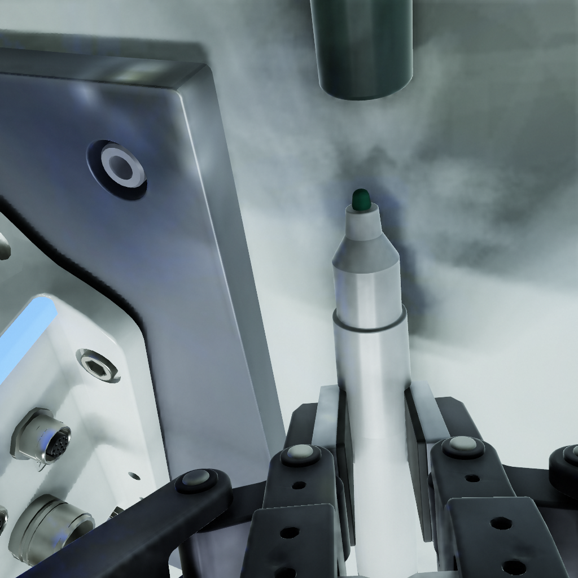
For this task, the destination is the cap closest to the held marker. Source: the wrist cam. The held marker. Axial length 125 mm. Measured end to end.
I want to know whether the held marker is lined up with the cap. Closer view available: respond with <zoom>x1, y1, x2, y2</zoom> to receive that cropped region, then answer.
<zoom>200, 0, 540, 340</zoom>
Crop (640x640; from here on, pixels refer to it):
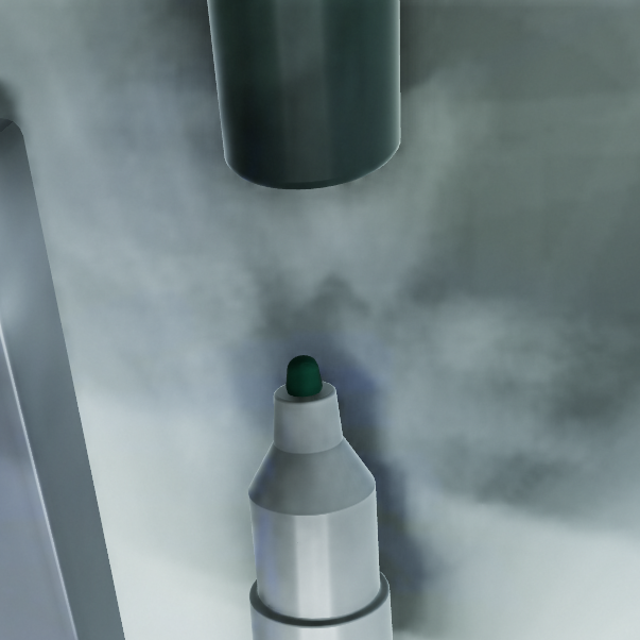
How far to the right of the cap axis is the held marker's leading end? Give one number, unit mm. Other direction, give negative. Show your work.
Leading end at (302, 356), cap at (311, 150)
Gap along the axis ≈ 24.0 mm
Pushed straight in, it lands at (287, 152)
Its miss has a component of 24.4 px left
Scale that way ≈ 10.3 px/mm
Offset = 24.4 / 10.3 = 2.4 mm
Final answer: -2.4
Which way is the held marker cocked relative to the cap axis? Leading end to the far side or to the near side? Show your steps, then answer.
Leading end at (302, 356)
30 mm back along its center line: (318, 587)
If it were straight, that would be at (316, 551)
The difference has a component of 41.5 px to the near side
At about 5.53 px/mm, that's 41.5 / 5.53 = 7.5 mm
Its back end leans asin(7.5 / 30) = 14° that way, so its leading end points to the far side
Final answer: far side
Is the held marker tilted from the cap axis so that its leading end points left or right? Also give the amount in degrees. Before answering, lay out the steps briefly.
Leading end at (302, 356)
30 mm back along its center line: (318, 587)
If it were straight, that would be at (316, 551)
The difference has a component of 0.1 px right
At about 7.99 px/mm, that's 0.1 / 7.99 = 0.0 mm
Its back end leans asin(0.0 / 30) = 0° that way
Final answer: 0°
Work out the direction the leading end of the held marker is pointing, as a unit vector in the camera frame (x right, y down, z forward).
[-0.12, -0.88, -0.47]
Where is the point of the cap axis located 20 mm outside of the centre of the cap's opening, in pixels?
(321, 325)
